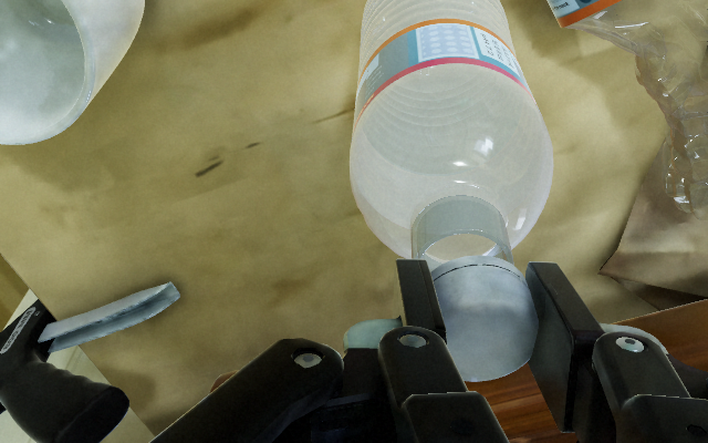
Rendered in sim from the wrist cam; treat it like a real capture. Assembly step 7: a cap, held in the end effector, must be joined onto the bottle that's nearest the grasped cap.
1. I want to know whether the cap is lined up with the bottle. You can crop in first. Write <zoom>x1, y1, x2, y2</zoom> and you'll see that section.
<zoom>380, 140, 590, 350</zoom>
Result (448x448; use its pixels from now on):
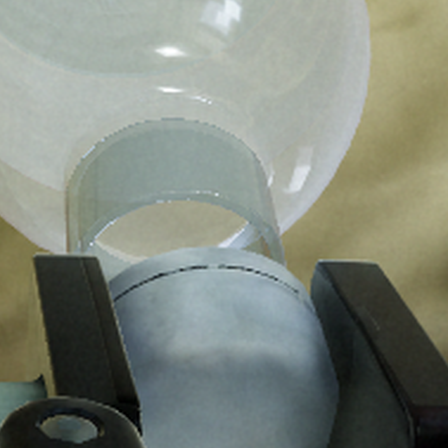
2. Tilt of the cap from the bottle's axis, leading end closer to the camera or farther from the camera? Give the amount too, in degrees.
1.7° closer
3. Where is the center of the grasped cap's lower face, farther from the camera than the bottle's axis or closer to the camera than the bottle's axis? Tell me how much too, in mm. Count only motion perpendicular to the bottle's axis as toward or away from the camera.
4.3 mm closer
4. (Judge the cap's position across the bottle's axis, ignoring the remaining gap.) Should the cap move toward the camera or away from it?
away
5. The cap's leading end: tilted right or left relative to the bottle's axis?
left
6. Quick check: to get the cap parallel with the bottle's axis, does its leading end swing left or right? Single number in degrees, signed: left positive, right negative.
-3.8
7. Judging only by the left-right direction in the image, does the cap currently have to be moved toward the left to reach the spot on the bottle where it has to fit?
Yes
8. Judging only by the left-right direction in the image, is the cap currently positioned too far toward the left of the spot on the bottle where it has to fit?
No
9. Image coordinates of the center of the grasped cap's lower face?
(194, 336)
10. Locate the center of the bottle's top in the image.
(176, 278)
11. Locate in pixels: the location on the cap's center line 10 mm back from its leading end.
(209, 400)
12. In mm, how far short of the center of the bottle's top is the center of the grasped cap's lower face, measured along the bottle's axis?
16.1 mm
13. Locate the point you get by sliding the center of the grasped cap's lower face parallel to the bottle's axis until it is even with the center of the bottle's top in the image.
(182, 248)
